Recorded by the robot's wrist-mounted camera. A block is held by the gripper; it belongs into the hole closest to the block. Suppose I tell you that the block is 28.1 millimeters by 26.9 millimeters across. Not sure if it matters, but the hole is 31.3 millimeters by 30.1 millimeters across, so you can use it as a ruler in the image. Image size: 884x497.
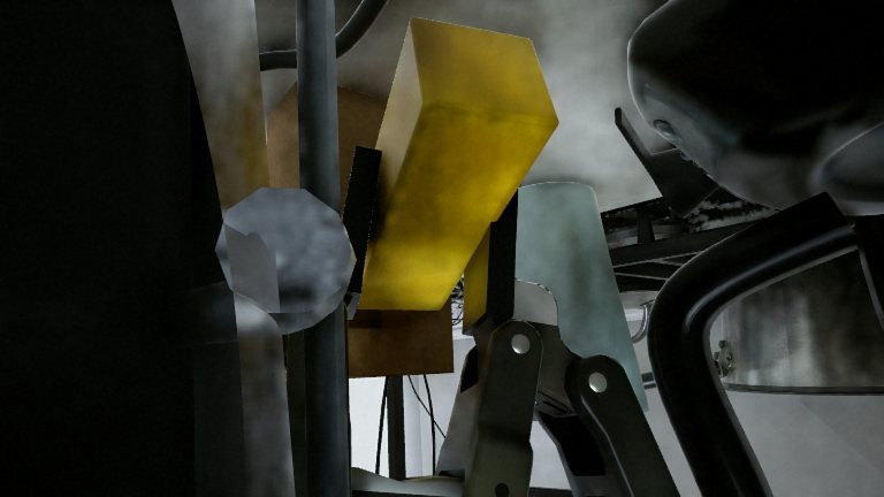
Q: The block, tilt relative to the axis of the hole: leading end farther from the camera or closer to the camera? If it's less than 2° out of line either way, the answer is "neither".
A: farther

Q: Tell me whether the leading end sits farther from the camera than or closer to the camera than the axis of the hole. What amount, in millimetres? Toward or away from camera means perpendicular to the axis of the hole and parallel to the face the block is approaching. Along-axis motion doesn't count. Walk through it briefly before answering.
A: Leading end at (395, 273), hole at (369, 282)
Gap along the axis ≈ 9.4 mm
Pushed straight in, it lands at (380, 277)
Its miss has a component of 11.8 px farther from the camera
Scale that way ≈ 2.61 px/mm
Offset = 11.8 / 2.61 = 4.5 mm
=> farther, 4.5 mm

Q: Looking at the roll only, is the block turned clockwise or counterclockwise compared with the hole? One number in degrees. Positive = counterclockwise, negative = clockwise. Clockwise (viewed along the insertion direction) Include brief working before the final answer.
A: Across its leading end, its midline runs from (351, 272) to (436, 275)
Matched to the hole, that would run from (351, 274) to (435, 272)
So it's rolled about 4° clockwise
=> -4

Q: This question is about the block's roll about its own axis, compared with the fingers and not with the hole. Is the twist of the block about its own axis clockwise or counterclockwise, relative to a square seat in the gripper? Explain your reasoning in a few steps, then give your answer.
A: Across its leading end, its midline runs from (351, 272) to (436, 275)
Square in the fingers, that would run from (352, 265) to (436, 281)
So it's rolled about 10° counterclockwise
=> counterclockwise

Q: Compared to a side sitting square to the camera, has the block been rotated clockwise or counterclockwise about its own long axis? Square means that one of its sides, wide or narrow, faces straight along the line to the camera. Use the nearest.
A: counterclockwise

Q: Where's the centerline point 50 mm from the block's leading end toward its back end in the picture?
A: (438, 172)

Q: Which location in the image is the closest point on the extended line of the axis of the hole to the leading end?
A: (383, 278)

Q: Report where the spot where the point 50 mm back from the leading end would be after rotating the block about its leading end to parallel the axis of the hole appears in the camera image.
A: (497, 243)
